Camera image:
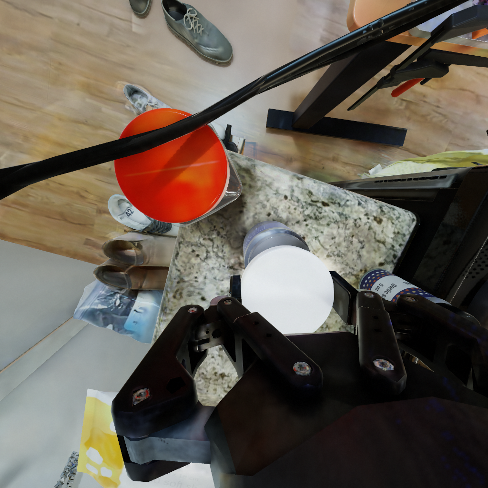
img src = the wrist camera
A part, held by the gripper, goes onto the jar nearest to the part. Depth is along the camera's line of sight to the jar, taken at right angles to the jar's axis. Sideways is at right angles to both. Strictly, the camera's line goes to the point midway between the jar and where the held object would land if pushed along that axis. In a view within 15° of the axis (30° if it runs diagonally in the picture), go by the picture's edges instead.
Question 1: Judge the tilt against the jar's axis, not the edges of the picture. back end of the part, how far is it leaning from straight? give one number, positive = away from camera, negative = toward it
-10°

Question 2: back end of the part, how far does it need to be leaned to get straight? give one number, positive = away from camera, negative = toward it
+10°

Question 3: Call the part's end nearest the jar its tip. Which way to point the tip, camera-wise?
Toward the camera.

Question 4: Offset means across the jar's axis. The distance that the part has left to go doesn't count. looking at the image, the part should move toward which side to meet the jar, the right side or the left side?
the right side

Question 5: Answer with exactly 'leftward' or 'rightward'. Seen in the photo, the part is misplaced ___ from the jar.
leftward

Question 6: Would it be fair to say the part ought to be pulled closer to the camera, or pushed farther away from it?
pulled
